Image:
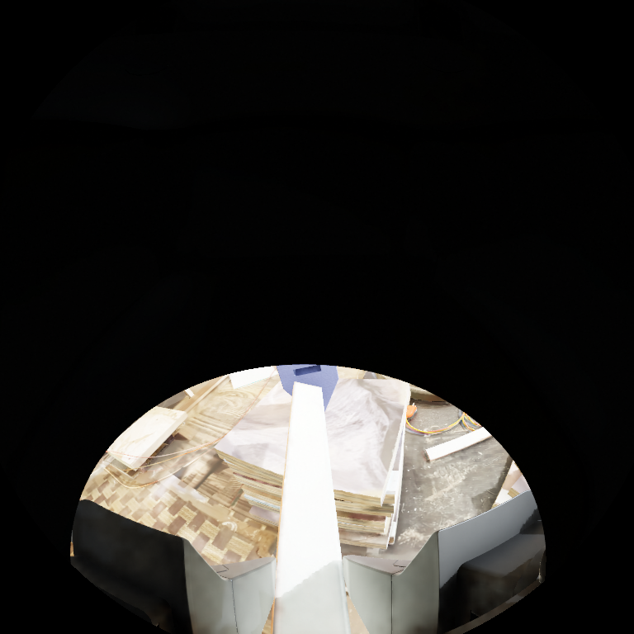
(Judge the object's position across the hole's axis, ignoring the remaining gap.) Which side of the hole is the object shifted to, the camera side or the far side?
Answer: The far side, 4 mm.

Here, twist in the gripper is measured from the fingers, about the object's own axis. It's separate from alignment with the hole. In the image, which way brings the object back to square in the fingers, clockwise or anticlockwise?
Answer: anticlockwise

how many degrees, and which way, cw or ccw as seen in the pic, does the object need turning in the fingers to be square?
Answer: 14° ccw

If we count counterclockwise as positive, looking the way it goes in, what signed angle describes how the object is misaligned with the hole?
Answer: -27°

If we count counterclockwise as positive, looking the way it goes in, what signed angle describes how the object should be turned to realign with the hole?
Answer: 27°

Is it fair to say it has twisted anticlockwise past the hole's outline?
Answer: No

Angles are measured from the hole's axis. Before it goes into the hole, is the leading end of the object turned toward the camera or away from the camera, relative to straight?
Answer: away

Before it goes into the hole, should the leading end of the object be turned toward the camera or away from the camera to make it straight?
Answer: toward

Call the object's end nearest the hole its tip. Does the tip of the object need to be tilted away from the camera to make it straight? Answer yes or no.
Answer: no
